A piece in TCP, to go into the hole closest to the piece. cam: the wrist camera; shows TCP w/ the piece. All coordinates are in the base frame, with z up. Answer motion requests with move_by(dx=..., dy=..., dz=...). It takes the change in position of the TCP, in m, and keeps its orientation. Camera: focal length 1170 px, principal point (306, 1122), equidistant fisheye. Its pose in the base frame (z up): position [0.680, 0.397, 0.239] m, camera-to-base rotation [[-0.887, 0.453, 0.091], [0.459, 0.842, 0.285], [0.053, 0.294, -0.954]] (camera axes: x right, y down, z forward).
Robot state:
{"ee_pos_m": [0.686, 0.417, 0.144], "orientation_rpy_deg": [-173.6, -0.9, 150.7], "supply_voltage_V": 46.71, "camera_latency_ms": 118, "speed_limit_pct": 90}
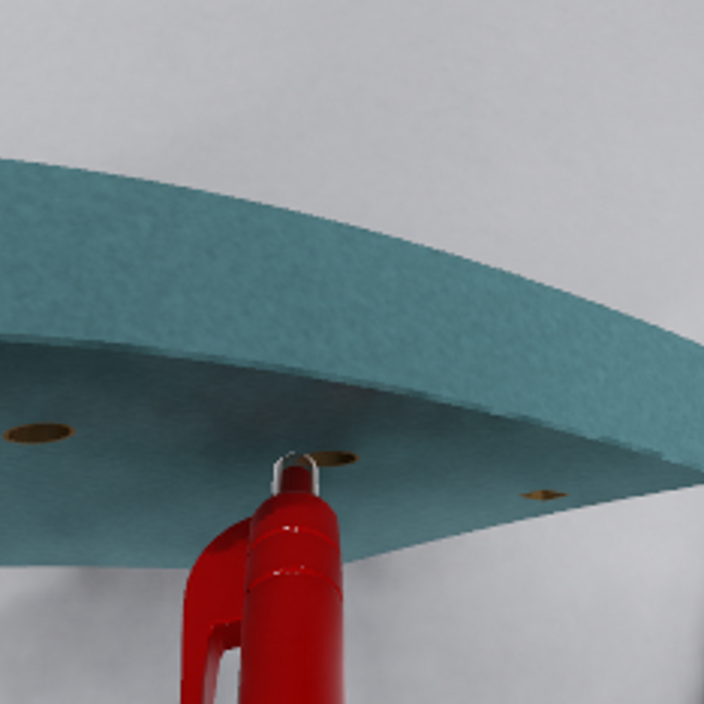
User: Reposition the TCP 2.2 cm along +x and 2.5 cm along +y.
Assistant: move_by(dx=0.022, dy=0.025, dz=0.000)
